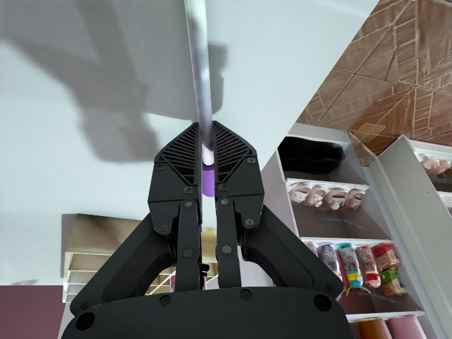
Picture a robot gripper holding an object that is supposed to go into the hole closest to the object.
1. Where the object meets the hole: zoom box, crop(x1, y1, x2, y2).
crop(180, 120, 280, 220)
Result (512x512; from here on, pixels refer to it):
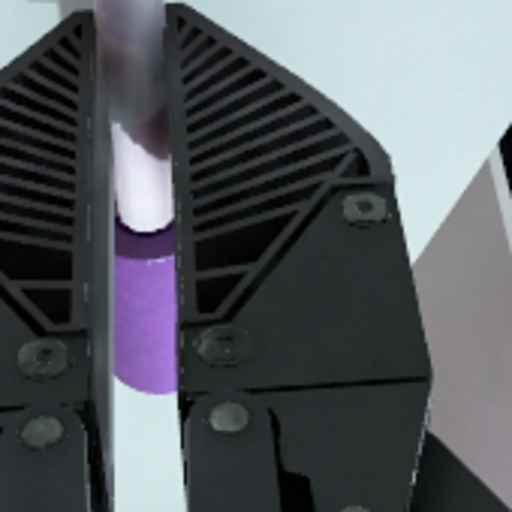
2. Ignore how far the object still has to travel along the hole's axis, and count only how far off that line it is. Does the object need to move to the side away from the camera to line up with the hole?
Yes
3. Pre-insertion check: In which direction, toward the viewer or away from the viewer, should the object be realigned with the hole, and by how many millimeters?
Away from the viewer, 2.6 mm
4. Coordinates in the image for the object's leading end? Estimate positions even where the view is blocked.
(147, 216)
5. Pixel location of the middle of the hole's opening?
(146, 205)
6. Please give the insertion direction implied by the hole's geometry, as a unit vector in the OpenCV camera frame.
[0.01, 0.57, 0.82]
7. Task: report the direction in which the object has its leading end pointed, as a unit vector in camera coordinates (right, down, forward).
[0.00, 0.57, 0.82]
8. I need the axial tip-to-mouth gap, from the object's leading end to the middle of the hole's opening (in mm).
0.8
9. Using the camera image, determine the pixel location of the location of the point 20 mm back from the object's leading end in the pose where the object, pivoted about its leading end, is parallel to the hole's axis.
(139, 133)
